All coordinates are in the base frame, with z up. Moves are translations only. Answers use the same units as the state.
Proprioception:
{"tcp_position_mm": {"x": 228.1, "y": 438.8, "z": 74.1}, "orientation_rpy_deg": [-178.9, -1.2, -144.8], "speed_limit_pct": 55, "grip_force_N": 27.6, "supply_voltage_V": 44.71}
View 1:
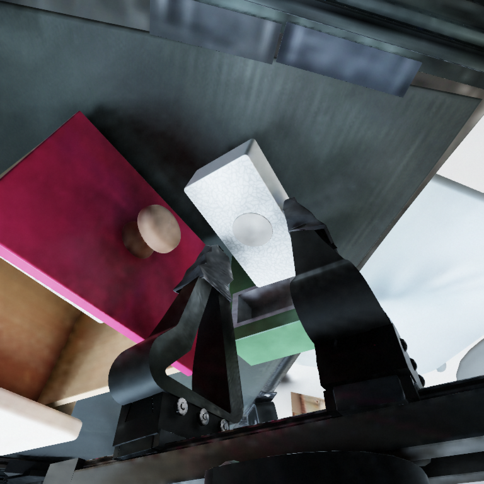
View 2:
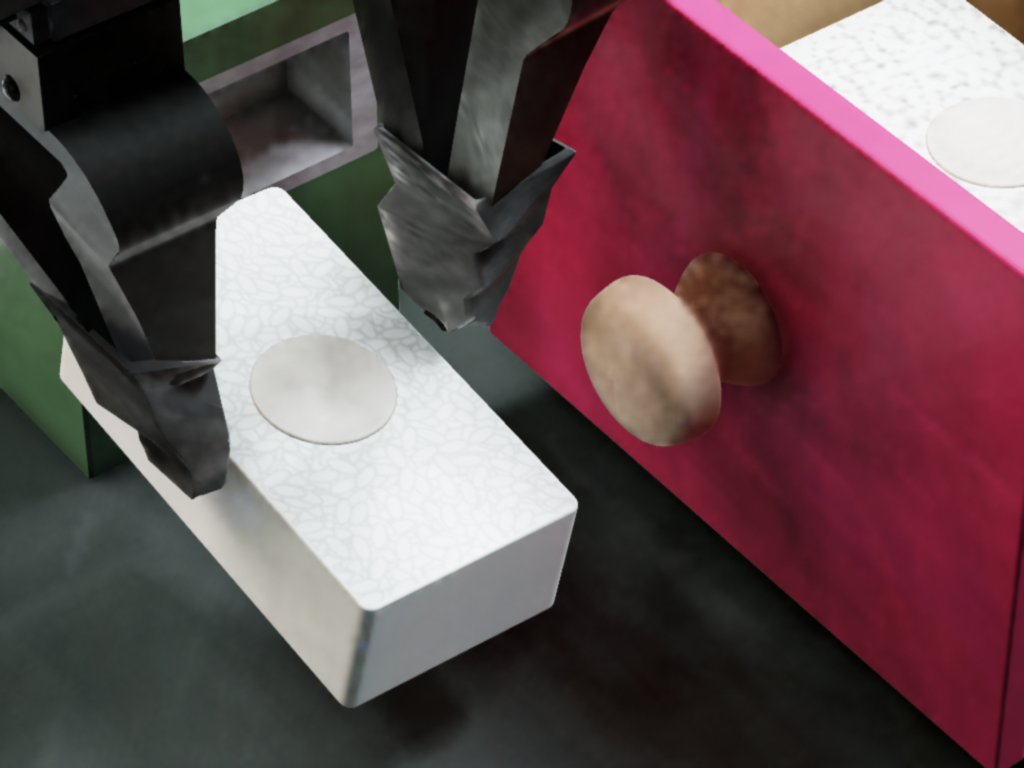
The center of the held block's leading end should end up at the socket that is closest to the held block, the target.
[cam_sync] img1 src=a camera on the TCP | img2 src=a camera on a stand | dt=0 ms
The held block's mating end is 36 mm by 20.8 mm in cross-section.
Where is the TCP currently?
{"x": 228.1, "y": 438.8, "z": 74.1}
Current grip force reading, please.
27.6 N
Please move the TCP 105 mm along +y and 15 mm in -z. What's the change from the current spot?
{"x": 0.0, "y": 105.0, "z": -15.0}
